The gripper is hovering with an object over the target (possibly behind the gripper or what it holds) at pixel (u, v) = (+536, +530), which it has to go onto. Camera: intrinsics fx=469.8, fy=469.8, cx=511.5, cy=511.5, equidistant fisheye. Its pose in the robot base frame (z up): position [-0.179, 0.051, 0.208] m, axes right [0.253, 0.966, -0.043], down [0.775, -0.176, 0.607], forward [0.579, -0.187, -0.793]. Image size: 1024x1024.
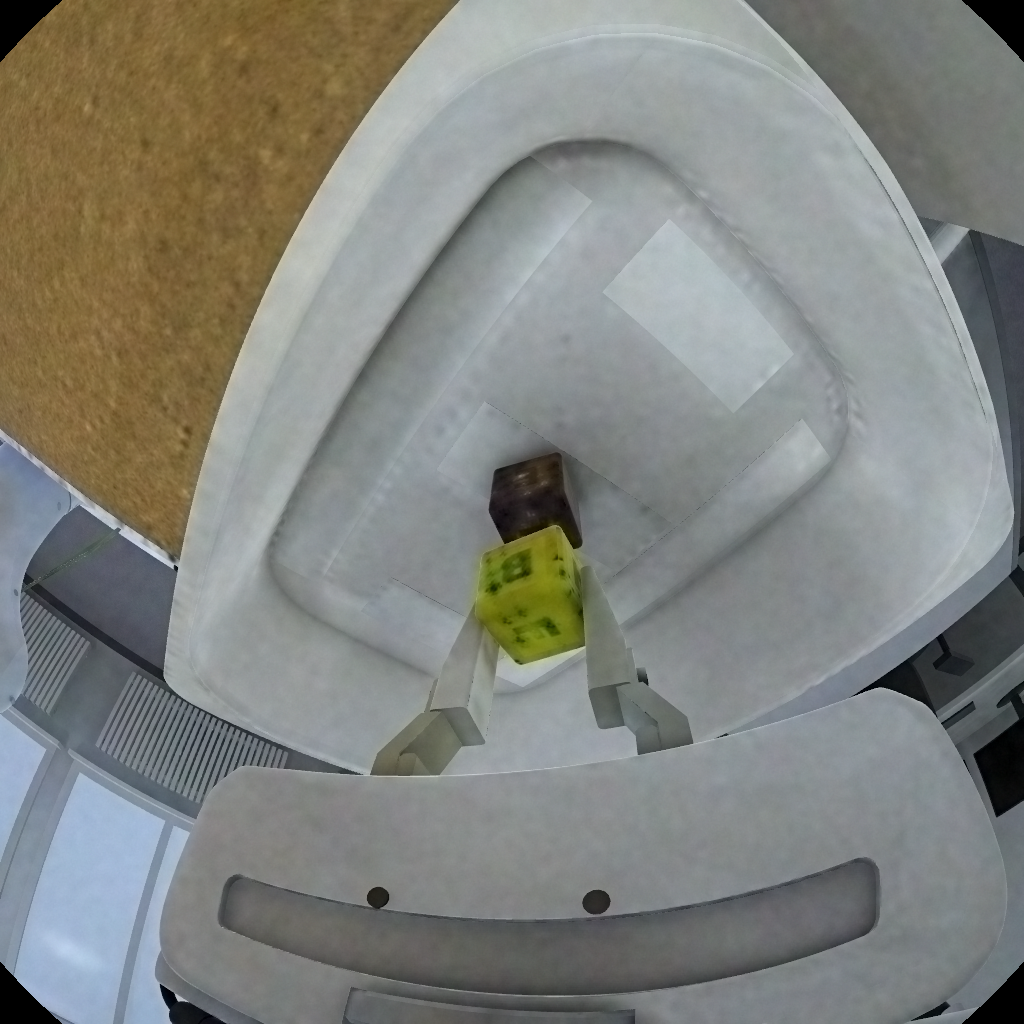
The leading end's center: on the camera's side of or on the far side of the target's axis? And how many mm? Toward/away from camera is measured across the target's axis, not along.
0.2 mm to the far side
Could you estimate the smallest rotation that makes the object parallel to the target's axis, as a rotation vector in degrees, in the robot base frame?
[1, 1, 0]
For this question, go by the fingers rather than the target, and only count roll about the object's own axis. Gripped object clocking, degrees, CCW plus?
+11°
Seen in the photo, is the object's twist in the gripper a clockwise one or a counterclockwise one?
It's a counterclockwise twist.
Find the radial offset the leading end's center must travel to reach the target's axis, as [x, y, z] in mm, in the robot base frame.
[-0.3, -0.2, 0.0]
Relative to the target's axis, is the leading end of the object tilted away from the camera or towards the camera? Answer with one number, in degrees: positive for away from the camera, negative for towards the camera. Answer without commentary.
1
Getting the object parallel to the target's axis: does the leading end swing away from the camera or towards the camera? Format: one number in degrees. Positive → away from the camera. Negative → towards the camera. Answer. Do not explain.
-1
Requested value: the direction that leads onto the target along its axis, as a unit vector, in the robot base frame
[0.00, 0.00, -1.00]
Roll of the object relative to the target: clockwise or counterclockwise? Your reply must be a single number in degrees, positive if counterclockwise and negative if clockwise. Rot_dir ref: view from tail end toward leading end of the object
8
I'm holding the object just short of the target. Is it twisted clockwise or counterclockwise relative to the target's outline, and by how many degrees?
Counterclockwise, 8 degrees.
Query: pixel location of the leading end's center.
(537, 565)
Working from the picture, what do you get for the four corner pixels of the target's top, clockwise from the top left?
(487, 511), (562, 491), (582, 548), (514, 565)
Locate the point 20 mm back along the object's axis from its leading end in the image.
(538, 599)
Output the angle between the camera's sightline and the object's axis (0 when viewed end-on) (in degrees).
43
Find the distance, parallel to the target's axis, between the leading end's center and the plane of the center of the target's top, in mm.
23.1 mm
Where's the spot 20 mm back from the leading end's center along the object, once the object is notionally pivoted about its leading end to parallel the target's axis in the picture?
(537, 600)
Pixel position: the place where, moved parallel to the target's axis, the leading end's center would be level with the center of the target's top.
(537, 531)
